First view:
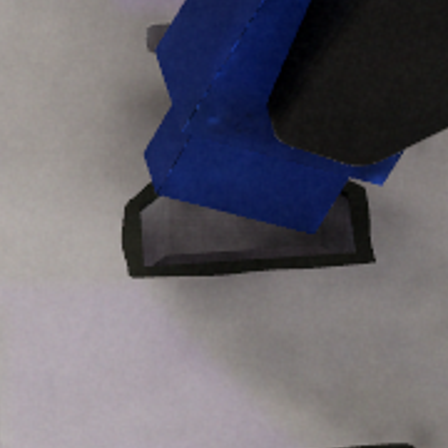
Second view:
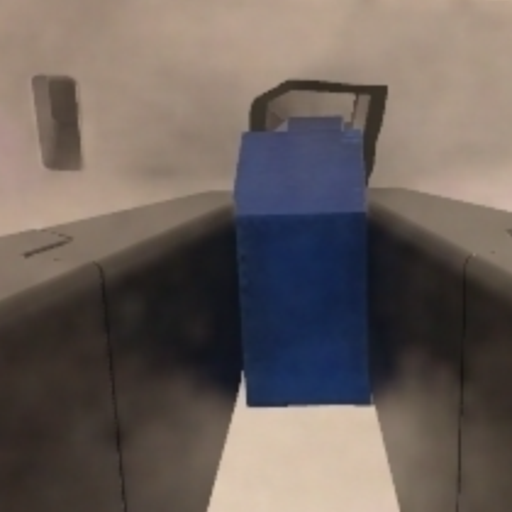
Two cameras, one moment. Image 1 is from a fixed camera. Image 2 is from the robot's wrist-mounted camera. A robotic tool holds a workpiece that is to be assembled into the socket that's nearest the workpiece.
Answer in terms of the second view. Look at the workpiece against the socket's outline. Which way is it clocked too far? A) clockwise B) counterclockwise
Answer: B
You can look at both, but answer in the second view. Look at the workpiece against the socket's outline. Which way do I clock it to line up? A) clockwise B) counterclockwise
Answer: A
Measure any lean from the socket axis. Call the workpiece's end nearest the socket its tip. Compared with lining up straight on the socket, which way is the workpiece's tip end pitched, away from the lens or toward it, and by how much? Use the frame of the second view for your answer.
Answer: Away from the lens, 28°
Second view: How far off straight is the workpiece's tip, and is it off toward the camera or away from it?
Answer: 28°, away from the camera
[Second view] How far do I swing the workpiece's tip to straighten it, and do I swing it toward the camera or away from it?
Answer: 28°, toward the camera
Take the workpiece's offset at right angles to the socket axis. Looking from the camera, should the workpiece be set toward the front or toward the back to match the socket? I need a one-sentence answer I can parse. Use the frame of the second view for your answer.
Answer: It should be set toward the front.
